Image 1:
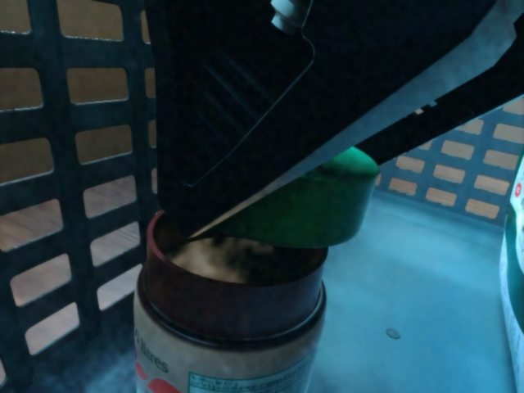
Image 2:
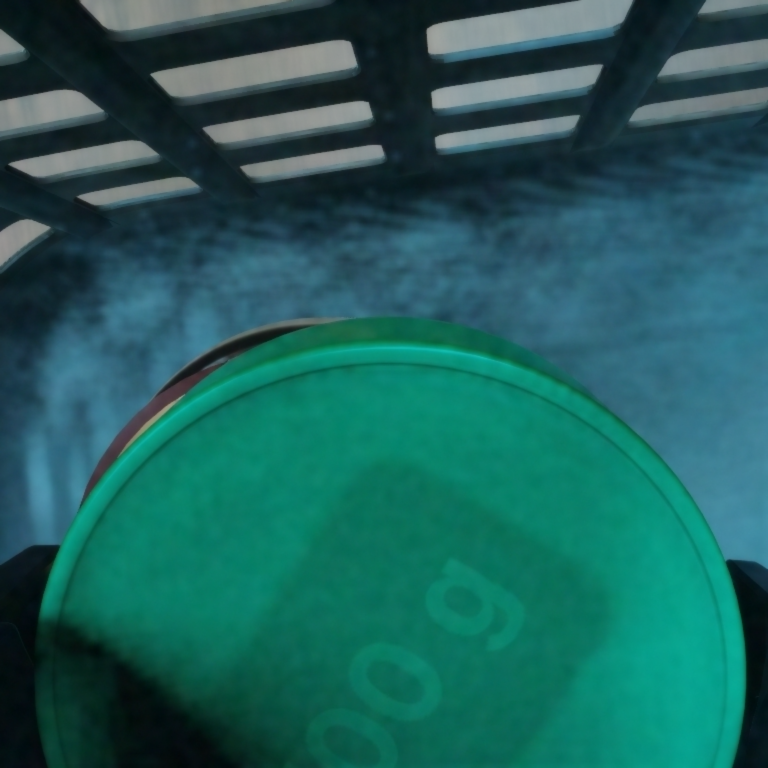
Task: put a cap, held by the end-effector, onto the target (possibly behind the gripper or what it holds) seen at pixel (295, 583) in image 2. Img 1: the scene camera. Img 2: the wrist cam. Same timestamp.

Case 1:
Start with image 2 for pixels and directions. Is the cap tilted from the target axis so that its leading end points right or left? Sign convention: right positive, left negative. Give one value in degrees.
-5
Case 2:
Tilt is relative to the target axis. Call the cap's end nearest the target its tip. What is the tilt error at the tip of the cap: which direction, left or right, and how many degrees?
Left, 5°
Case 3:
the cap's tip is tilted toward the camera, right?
yes
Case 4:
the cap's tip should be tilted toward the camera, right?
no
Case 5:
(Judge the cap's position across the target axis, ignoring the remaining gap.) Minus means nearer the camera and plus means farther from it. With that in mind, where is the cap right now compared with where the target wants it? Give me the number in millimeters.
-4.4 mm
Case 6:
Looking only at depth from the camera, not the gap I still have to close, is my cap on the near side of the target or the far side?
It's on the near side.
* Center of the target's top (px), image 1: [240, 230]
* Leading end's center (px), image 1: [265, 194]
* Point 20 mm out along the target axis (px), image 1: [246, 174]
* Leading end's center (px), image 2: [388, 609]
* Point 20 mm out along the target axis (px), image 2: [263, 642]
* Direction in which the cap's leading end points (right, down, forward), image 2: [0.00, -0.15, 0.99]
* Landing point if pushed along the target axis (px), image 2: [393, 583]
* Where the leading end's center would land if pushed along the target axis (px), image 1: [262, 219]
